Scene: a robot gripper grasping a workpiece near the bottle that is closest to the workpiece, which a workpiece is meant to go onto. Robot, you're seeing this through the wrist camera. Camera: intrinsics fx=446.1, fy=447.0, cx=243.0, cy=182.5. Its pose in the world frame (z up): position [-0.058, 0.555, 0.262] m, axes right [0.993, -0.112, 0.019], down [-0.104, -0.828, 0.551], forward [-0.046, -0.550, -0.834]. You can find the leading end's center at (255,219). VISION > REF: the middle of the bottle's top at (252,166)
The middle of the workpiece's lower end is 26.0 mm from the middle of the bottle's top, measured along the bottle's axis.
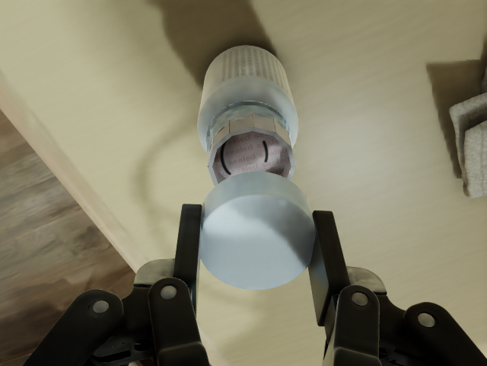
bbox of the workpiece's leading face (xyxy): [200, 171, 311, 262]
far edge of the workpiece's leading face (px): (258,262)
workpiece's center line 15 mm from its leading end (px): (257,243)
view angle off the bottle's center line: 31°
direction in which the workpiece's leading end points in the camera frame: [-0.02, -0.50, 0.86]
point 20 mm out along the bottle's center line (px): (253,192)
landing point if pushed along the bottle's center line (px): (253,183)
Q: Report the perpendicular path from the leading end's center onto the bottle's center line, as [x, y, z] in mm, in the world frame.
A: [0.4, 8.9, 0.0]
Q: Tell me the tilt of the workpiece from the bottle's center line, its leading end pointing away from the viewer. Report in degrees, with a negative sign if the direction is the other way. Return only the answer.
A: 3
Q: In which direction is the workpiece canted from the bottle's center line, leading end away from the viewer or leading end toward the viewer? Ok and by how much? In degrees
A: away, 3°
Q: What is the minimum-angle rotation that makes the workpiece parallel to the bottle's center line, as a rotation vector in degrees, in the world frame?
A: [3, 0, 0]
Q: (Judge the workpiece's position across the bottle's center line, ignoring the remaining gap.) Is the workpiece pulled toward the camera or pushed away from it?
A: pushed
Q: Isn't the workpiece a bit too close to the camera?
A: No
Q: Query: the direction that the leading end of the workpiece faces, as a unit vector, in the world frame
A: [0.00, -0.06, -1.00]
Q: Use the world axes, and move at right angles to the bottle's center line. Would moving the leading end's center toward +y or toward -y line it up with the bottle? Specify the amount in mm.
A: +y, 9 mm
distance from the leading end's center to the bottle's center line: 9 mm
